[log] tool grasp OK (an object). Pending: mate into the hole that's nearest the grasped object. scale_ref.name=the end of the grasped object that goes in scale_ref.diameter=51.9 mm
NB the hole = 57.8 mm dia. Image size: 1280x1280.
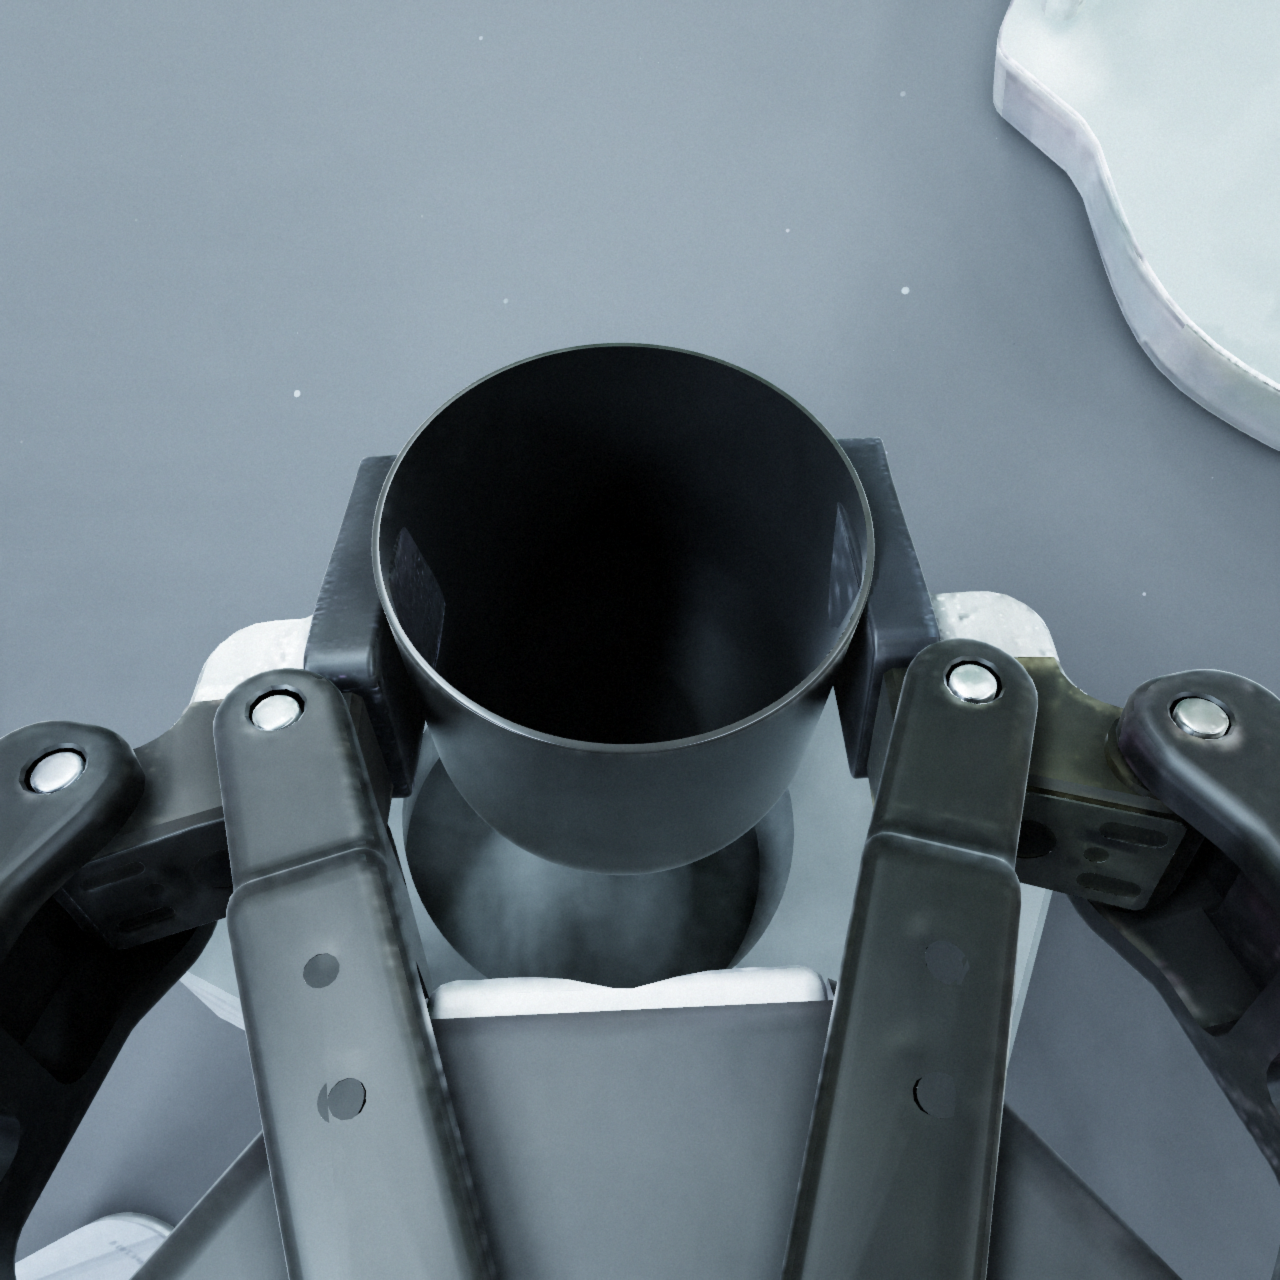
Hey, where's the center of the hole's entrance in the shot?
[603, 809]

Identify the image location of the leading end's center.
[621, 737]

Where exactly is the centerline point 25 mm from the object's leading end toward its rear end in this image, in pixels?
[622, 654]

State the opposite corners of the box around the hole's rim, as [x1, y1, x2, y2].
[402, 636, 793, 1014]

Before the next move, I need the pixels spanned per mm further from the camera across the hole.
6.5

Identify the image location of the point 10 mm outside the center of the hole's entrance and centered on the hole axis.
[613, 785]

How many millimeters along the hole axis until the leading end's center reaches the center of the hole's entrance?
4.3 mm

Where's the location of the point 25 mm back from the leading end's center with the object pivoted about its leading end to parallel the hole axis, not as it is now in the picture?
[651, 661]

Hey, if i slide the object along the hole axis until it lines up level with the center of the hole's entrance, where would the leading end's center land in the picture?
[617, 748]

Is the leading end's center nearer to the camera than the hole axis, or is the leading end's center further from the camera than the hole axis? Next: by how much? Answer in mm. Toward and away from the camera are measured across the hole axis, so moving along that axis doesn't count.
9.9 mm further

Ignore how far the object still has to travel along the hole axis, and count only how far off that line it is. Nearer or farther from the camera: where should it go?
nearer

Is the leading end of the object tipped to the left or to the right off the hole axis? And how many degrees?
8° right

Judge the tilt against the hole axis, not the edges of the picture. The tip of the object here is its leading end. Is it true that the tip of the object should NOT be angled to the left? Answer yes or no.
no
